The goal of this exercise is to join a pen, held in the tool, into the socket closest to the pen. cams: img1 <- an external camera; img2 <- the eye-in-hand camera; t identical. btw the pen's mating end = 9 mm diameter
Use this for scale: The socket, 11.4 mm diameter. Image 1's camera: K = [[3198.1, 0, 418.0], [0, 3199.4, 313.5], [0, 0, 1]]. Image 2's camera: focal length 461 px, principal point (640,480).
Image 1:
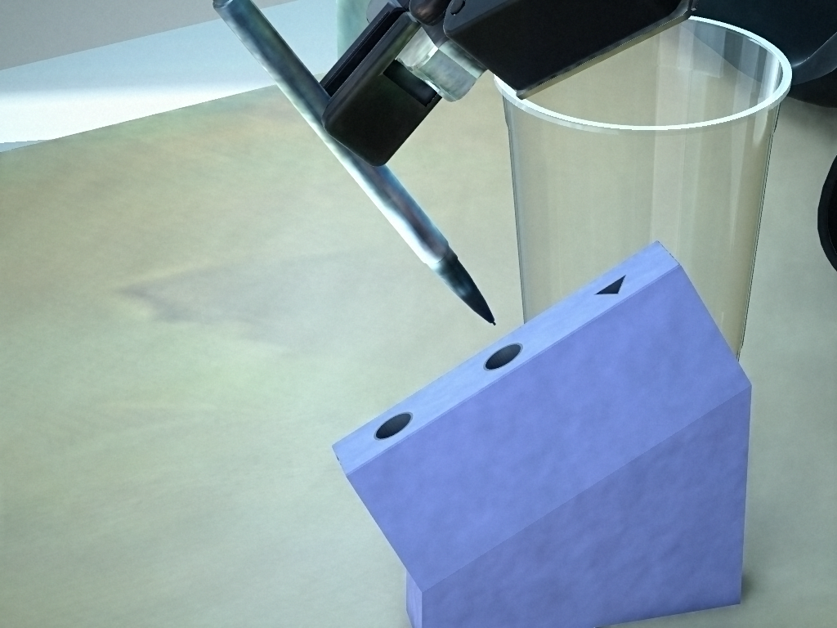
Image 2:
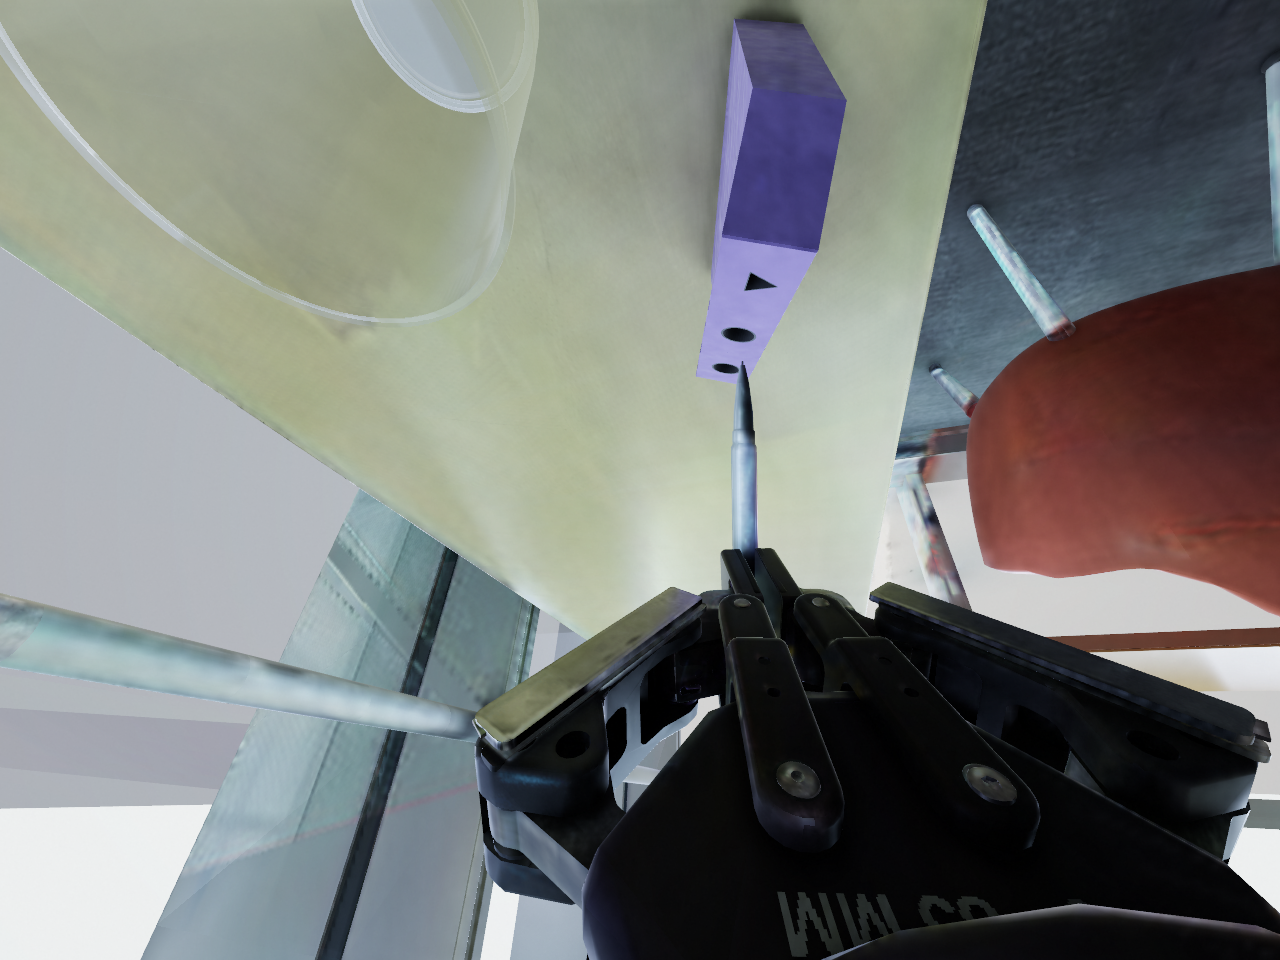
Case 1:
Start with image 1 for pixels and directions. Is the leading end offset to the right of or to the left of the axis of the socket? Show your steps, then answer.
Leading end at (494,324), socket at (503,356)
Gap along the axis ≈ 10.5 mm
Pushed straight in, it lands at (513,355)
Its miss has a component of 10.1 px to the right
Scale that way ≈ 3.65 px/mm
Offset = 10.1 / 3.65 = 2.8 mm
Answer: right
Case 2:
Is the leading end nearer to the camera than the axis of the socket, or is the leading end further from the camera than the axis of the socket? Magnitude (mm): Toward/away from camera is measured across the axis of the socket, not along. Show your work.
Image 1: leading end at (494,324), socket at (503,356)
Image 2: leading end at (742,361), socket at (738,335)
Let g be the gap along the axis, d the offset away from image 1's camera, and s the offset to the right in image 1
s ≈ 2.8 mm
In image 1 it looks 8.6 mm out along the axis: 0.93 g + 0.37 d = 8.6
In image 2 it looks 3.2 mm across the axis (right is positive): -1.0 d + 0.08 s = 3.2
Solving: g = 10.4 mm, d = -3.0 mm
Answer: nearer, 3.0 mm
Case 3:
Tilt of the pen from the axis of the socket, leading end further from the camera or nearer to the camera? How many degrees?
further, 13°
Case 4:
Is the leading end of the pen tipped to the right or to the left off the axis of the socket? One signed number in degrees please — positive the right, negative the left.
+6
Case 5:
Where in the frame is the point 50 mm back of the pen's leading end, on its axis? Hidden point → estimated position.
(395,202)
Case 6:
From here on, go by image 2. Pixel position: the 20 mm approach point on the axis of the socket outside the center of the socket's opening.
(727,387)
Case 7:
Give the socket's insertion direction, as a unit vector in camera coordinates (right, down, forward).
[0.21, -0.97, 0.09]
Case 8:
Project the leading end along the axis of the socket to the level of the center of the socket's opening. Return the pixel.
(747,333)
